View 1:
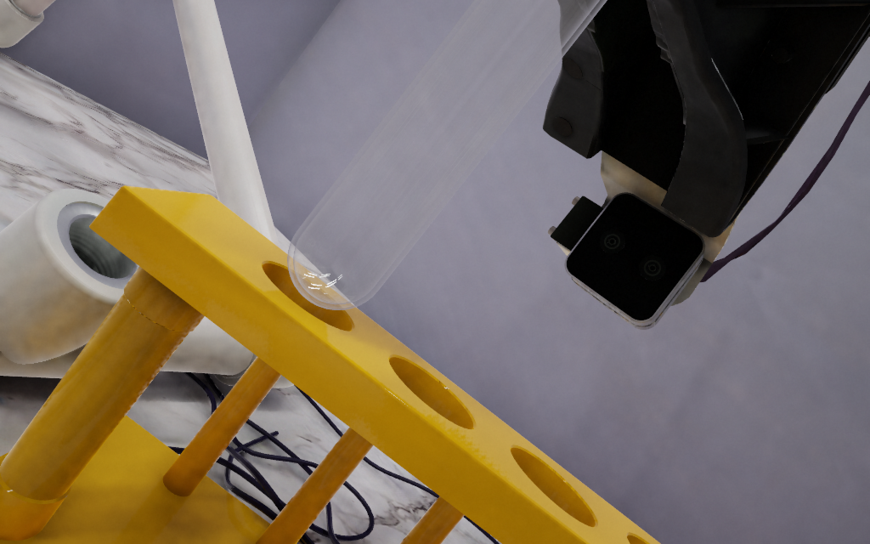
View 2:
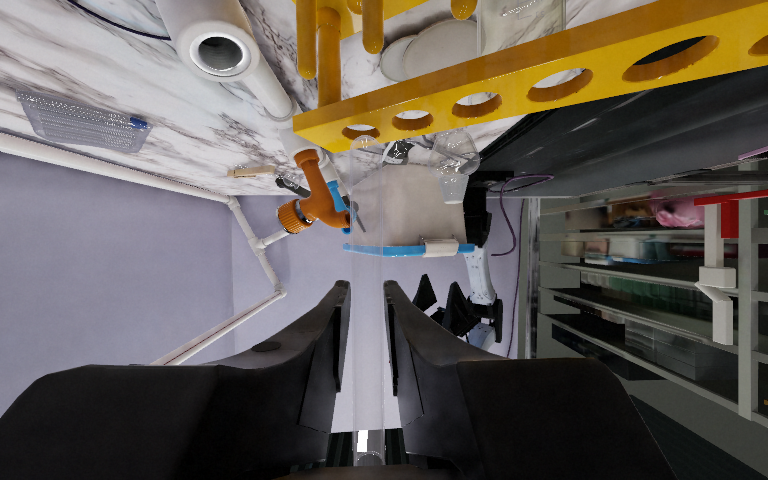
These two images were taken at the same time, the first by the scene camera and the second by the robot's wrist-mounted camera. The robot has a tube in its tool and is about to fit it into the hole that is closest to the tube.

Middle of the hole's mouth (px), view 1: (309, 295)
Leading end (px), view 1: (308, 299)
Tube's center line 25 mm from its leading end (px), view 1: (386, 198)
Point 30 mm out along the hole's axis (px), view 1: (399, 178)
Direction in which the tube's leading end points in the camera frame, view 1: [-0.62, 0.78, 0.07]
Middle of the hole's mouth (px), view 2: (360, 133)
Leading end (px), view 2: (365, 136)
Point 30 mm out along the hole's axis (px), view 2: (361, 184)
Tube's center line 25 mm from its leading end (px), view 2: (366, 177)
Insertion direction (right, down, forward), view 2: [-0.01, -1.00, -0.01]
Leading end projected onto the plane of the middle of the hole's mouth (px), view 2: (365, 136)
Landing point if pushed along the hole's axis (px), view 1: (307, 300)
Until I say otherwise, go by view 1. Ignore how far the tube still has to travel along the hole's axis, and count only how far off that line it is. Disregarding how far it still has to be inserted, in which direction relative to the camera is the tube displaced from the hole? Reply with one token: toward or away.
toward
